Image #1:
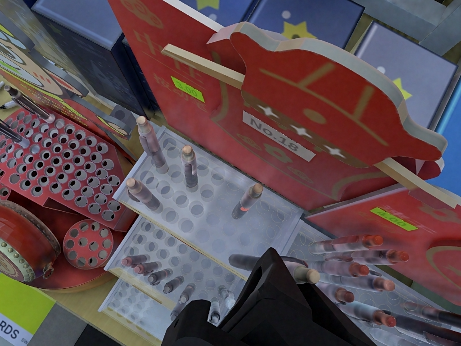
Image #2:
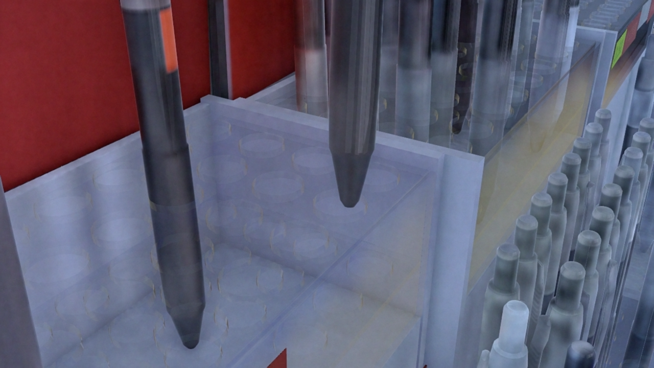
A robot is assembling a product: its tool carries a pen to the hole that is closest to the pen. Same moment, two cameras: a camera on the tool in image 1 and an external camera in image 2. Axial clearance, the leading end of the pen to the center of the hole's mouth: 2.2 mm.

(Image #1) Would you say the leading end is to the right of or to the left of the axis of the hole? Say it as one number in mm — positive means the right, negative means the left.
-5.4
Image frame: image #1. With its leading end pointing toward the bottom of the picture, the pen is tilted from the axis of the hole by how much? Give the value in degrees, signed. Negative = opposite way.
-0.1
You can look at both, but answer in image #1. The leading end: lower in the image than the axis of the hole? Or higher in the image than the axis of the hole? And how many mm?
1.9 mm lower
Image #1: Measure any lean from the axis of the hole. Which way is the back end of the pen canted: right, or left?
It's canted right.
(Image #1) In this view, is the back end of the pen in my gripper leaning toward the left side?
No
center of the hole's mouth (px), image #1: [236, 256]
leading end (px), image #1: [230, 259]
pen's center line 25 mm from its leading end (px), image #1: [238, 260]
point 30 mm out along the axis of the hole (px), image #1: [239, 258]
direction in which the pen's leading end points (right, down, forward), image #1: [-0.26, 0.19, 0.95]
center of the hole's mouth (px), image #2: [340, 202]
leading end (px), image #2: [349, 206]
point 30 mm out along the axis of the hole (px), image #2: [345, 79]
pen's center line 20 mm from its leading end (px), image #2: [353, 118]
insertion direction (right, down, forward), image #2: [-0.03, 0.88, 0.48]
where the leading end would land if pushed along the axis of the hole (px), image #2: [348, 214]
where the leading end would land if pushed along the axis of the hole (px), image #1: [230, 259]
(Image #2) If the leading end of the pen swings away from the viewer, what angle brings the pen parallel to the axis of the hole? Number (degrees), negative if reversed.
+12.4
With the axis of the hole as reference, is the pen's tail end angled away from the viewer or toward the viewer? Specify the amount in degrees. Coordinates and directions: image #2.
12.4 degrees away
